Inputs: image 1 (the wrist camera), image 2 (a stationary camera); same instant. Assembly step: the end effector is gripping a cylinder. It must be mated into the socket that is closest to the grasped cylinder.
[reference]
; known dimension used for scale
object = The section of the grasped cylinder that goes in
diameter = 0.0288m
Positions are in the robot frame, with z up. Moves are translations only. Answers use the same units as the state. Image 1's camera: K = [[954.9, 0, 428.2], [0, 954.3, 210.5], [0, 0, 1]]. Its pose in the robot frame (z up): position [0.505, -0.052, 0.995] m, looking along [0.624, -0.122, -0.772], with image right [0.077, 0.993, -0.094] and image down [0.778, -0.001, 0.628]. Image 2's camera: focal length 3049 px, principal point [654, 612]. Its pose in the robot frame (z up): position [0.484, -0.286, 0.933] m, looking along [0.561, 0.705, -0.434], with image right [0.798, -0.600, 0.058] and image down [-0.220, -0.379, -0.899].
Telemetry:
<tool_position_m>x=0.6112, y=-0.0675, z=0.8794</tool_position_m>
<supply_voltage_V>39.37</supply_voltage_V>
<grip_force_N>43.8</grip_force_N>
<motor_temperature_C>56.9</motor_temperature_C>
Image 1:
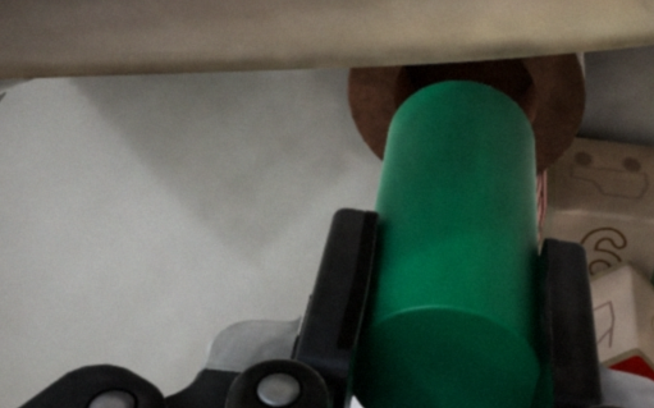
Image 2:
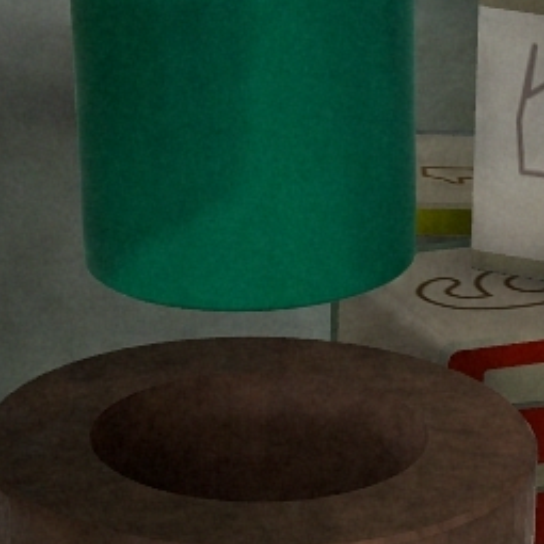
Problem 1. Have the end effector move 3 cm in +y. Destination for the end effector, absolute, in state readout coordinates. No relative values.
x=0.6112, y=-0.0375, z=0.8794
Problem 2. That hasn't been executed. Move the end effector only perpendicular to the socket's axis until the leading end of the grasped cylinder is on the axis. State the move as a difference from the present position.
x=0.0007, y=-0.0003, z=0.0000
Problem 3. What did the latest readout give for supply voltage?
39.37 V
